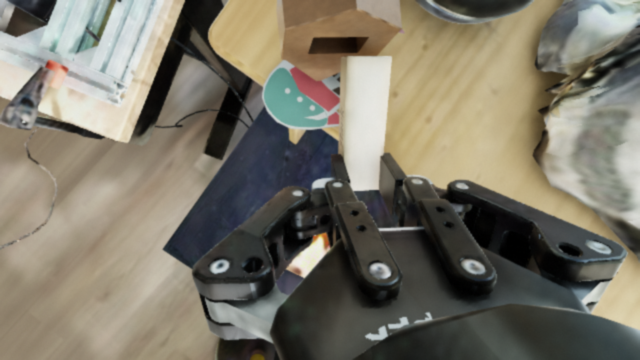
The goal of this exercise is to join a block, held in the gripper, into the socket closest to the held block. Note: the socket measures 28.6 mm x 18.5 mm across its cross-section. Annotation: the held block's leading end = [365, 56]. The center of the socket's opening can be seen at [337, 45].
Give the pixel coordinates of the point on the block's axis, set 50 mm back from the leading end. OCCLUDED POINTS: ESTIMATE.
[360, 147]

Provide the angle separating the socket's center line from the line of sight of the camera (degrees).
67°

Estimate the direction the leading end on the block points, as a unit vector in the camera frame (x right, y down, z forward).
[0.00, -0.93, -0.37]

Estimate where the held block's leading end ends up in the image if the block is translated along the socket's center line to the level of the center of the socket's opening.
[364, 45]

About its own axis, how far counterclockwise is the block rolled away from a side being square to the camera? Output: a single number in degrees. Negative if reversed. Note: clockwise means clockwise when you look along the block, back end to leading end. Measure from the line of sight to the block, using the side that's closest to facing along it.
-17

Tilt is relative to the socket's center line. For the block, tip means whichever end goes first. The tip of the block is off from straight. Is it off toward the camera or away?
toward

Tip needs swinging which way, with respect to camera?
Away from the camera.

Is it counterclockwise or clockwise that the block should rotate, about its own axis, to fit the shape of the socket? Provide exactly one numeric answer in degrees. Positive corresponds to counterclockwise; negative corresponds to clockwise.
-3

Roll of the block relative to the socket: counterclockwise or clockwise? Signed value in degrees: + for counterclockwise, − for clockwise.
3

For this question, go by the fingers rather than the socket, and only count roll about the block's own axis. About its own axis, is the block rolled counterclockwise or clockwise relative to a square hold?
Clockwise

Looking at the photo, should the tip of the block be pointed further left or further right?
It should be pointed further left.

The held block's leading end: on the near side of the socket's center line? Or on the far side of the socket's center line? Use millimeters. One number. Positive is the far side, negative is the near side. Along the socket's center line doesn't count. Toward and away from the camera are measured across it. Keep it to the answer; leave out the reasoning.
4.9
